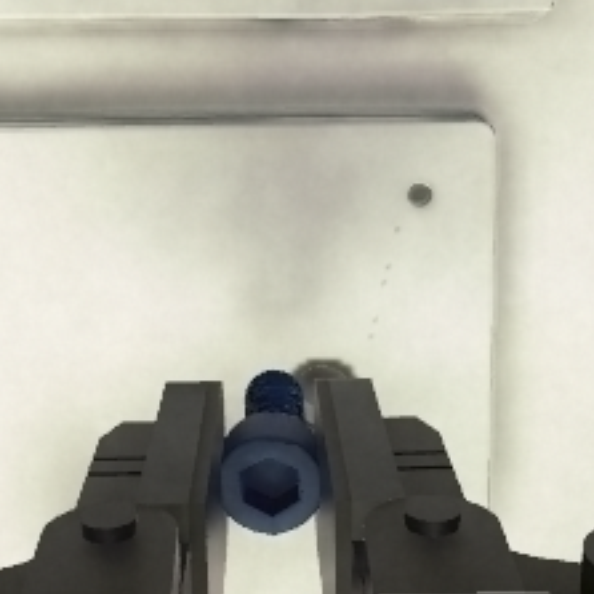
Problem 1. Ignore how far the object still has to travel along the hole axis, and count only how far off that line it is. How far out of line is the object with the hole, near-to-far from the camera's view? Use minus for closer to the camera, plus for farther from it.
-4.0 mm
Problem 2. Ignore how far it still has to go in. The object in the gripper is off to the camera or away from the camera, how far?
To the camera, 4.0 mm.
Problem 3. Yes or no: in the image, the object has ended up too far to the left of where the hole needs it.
Yes
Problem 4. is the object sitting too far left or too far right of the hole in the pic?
too far left
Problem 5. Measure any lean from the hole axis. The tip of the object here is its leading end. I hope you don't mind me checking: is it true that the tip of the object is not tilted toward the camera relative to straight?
No
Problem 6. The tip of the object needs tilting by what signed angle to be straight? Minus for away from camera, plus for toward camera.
-5°
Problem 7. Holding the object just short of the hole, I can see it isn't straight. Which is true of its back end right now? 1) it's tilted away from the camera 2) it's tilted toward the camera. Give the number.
1
